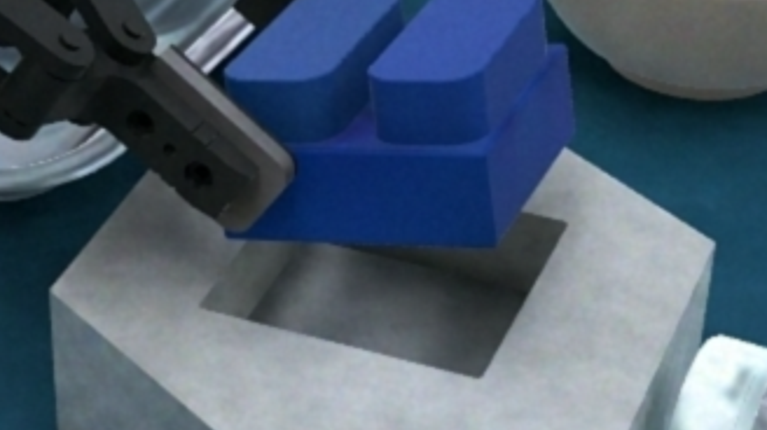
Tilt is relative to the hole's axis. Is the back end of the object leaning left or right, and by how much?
Left, 9°

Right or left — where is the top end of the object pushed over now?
It is pushed over to the left.

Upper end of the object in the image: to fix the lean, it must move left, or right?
right

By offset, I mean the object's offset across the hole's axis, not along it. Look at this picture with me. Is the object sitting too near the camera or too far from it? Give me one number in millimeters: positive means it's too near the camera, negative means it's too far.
-5.8 mm

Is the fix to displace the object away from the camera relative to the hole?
No

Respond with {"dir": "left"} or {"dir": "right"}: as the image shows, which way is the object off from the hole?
{"dir": "right"}

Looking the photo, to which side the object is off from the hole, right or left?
Right

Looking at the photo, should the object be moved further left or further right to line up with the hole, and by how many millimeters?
Further left, 2.8 mm

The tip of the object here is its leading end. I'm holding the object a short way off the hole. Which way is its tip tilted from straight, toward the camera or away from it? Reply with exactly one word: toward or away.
toward

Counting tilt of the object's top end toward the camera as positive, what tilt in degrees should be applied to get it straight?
9°
